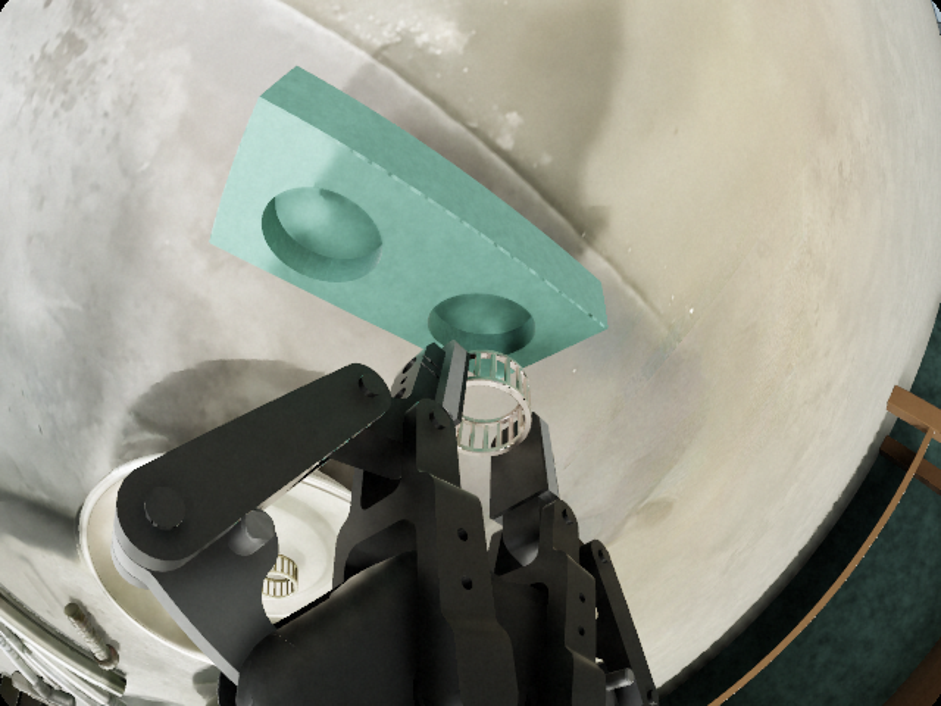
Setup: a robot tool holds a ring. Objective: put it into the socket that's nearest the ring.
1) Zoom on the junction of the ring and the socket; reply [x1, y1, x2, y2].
[330, 230, 570, 470]
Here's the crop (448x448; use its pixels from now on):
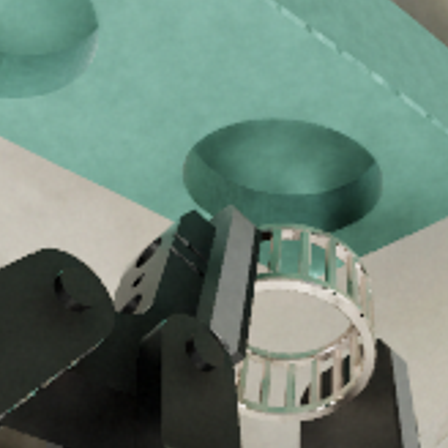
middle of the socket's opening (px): (282, 184)
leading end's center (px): (285, 296)
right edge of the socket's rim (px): (382, 191)
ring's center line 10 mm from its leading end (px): (283, 328)
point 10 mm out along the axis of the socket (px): (278, 228)
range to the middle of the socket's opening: 14.2 cm
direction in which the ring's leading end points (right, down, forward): [0.07, -0.51, 0.85]
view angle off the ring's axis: 36°
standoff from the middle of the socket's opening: 17 mm
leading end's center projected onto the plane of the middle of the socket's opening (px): (291, 222)
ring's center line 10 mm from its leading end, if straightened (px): (282, 343)
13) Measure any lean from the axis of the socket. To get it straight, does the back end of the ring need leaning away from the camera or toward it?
Away from the camera
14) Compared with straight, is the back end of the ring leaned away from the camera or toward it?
Toward the camera
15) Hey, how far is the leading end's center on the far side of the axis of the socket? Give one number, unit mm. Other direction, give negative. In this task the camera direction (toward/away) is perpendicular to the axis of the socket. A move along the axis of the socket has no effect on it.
13
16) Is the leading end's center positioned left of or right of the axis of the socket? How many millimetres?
2 mm right
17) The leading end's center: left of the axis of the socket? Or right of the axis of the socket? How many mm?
2 mm right
